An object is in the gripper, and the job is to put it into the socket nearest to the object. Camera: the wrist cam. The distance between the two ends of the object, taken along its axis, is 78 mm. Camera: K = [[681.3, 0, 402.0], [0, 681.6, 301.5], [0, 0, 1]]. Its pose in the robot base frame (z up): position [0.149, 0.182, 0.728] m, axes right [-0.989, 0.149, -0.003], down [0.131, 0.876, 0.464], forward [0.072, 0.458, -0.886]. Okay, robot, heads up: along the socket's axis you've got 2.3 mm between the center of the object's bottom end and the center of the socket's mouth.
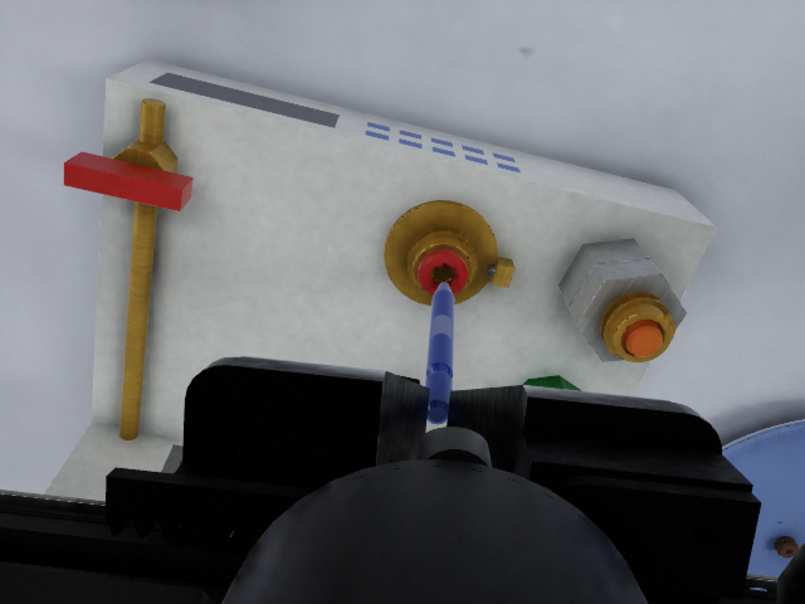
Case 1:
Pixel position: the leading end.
[444, 286]
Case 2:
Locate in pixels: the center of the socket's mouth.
[443, 277]
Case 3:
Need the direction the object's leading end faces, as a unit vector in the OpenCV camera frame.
[0.08, -0.46, 0.89]
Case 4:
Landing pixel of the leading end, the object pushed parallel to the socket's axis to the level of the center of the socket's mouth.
[443, 283]
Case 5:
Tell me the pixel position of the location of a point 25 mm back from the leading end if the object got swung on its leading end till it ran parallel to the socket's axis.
[448, 319]
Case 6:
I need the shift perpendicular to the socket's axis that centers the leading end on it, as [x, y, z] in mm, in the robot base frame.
[-0.1, -2.4, 0.0]
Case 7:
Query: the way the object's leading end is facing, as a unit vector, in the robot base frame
[-0.07, 0.02, -1.00]
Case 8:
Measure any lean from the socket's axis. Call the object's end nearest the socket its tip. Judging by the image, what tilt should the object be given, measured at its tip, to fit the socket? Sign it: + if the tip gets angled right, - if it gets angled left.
-4°
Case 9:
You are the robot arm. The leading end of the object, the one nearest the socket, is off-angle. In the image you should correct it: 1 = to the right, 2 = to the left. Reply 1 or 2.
2
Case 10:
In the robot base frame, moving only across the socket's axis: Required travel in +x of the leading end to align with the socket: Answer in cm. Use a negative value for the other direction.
-0.01
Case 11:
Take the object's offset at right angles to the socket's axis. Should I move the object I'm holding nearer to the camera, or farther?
I should move it nearer.
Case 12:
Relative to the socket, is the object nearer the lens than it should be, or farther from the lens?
Farther
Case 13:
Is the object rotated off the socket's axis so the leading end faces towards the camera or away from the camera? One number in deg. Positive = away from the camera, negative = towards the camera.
1
